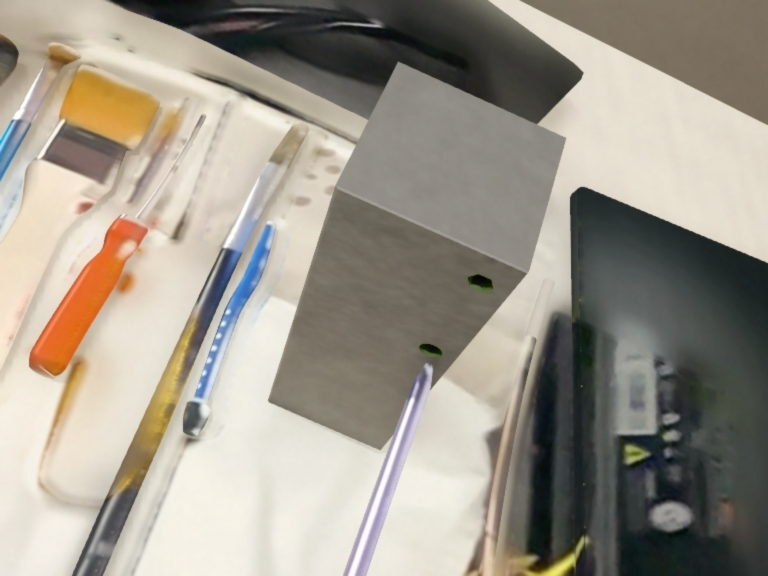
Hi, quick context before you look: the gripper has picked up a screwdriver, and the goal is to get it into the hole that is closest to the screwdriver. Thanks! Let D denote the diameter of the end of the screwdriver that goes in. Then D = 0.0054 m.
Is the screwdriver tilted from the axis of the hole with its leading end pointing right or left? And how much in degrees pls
Right, 1°

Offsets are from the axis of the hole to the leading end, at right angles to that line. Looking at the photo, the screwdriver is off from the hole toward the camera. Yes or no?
No

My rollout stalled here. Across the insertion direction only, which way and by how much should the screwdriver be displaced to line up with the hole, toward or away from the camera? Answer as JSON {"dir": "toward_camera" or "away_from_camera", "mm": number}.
{"dir": "toward_camera", "mm": 8.2}
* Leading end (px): (429, 365)
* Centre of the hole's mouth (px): (430, 350)
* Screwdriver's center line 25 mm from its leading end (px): (401, 442)
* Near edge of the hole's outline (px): (432, 344)
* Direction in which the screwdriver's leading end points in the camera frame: [0.33, -0.78, 0.53]

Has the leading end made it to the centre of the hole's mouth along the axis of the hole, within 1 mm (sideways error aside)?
Yes
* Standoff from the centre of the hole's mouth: 0.1 mm
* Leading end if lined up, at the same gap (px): (430, 350)
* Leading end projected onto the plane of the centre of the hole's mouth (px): (429, 364)
